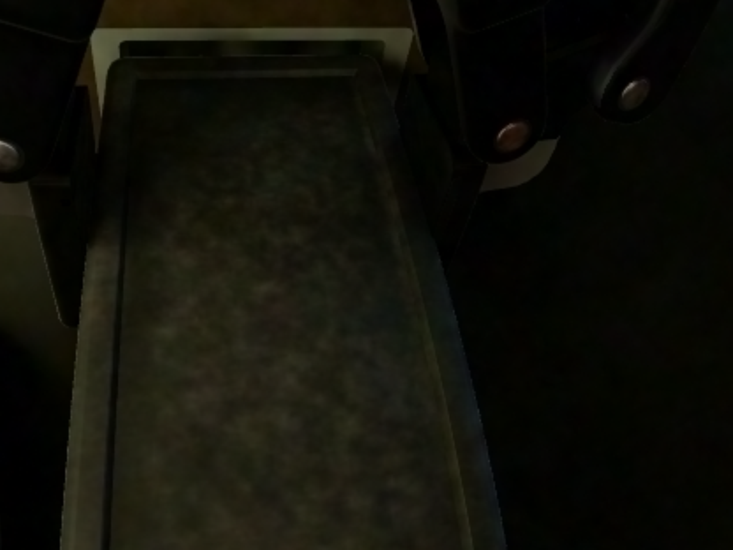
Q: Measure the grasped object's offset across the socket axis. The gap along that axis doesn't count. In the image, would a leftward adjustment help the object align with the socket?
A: No
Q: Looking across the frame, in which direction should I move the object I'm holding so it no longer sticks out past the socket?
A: To the right.
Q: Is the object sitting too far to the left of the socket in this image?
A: Yes
